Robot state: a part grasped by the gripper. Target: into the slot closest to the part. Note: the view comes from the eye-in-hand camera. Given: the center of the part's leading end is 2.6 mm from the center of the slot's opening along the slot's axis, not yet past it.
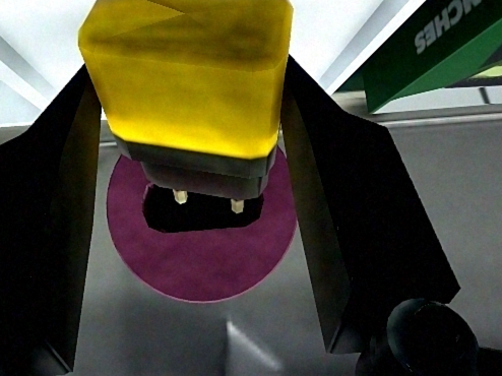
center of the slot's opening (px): (202, 201)
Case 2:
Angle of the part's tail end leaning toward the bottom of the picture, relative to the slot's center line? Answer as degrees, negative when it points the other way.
-24
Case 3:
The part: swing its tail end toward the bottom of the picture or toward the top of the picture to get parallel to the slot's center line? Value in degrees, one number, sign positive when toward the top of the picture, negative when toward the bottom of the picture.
-24
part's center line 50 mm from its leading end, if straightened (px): (210, 194)
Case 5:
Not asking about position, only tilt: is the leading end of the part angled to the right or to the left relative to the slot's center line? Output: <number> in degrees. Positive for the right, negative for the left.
4
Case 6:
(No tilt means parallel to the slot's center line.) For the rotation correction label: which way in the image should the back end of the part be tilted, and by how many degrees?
Right, 4°
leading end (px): (209, 205)
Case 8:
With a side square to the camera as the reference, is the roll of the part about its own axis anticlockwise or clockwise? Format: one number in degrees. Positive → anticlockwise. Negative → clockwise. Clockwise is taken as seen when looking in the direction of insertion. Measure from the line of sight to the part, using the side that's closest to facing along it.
-19
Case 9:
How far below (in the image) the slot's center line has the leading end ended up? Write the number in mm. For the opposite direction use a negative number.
1
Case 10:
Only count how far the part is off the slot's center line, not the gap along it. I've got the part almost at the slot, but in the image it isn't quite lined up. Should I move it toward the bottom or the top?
top
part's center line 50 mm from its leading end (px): (196, 103)
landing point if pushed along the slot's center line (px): (209, 205)
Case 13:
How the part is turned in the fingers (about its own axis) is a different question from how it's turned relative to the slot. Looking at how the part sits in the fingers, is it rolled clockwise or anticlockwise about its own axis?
clockwise
